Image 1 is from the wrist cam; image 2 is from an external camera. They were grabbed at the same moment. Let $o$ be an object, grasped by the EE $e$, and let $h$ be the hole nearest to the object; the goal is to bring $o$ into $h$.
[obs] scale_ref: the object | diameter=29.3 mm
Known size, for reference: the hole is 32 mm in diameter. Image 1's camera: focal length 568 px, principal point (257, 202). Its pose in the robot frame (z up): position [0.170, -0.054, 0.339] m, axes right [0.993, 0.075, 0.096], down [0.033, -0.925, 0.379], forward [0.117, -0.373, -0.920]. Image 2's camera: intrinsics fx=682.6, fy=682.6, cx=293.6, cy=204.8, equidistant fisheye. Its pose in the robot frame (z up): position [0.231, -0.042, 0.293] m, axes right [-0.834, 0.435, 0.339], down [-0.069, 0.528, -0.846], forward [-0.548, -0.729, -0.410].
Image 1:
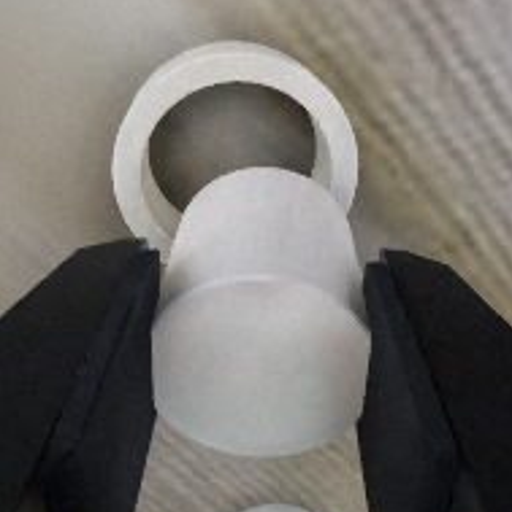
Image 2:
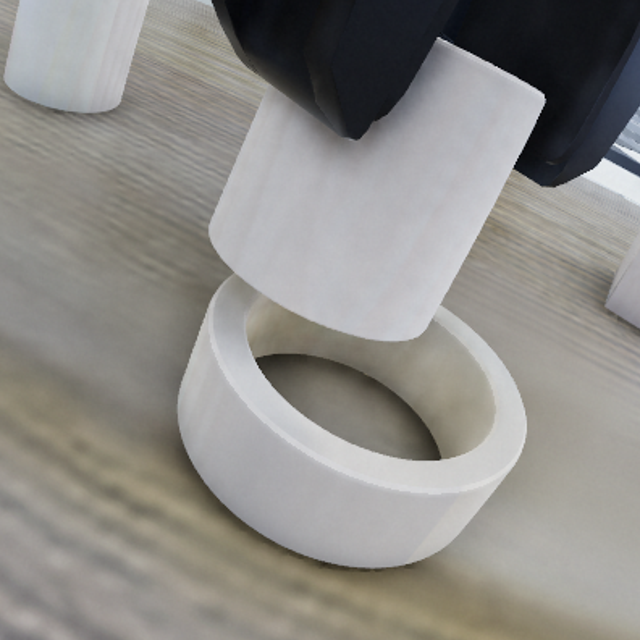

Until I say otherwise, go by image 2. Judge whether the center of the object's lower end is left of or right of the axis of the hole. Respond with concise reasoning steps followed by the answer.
Leading end at (320, 271), hole at (377, 354)
Gap along the axis ≈ 4.8 mm
Pushed straight in, it lands at (306, 302)
Its miss has a component of 87.5 px left
Scale that way ≈ 8.15 px/mm
Offset = 87.5 / 8.15 = 10.7 mm
So: Left
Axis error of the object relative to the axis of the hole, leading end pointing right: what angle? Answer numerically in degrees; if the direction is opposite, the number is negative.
-1
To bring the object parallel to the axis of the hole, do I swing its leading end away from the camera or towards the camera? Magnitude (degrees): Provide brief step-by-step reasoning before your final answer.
Leading end at (320, 271)
20 mm back along its center line: (391, 123)
If it were straight, that would be at (384, 125)
The difference has a component of 6.8 px away from the camera
At about 2.35 px/mm, that's 6.8 / 2.35 = 2.9 mm
Its tail end leans asin(2.9 / 20) = 8° that way, so its leading end points towards the camera
So: Away, 8°
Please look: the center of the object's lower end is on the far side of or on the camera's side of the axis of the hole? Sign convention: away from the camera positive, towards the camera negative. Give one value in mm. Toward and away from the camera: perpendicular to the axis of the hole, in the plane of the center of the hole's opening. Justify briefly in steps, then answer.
Image 2: leading end at (320, 271), hole at (377, 354)
Image 1: leading end at (264, 245), hole at (238, 178)
Let g be the gap along the axis, d the offset away from image 2's camera, and s the offset to the right in image 2
s ≈ -10.7 mm
In image 2 it looks 5.6 mm out along the axis: 0.84 g + 0.54 d + 0.04 s = 5.6
In image 1 it looks 2.2 mm across the axis (right is positive): -0.86 d - 0.51 s = 2.2
Solving: g = 4.7 mm, d = 3.8 mm
So: +3.8
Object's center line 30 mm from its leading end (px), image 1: (258, 372)
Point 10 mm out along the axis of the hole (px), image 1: (242, 200)
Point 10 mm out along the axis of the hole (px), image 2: (412, 289)
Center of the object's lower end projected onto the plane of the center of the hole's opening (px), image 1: (261, 233)
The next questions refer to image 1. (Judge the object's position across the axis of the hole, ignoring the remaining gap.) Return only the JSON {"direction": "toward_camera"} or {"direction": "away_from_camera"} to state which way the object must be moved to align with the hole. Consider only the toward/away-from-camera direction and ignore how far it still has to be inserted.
{"direction": "toward_camera"}
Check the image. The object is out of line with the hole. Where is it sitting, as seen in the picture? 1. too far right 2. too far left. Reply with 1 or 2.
1
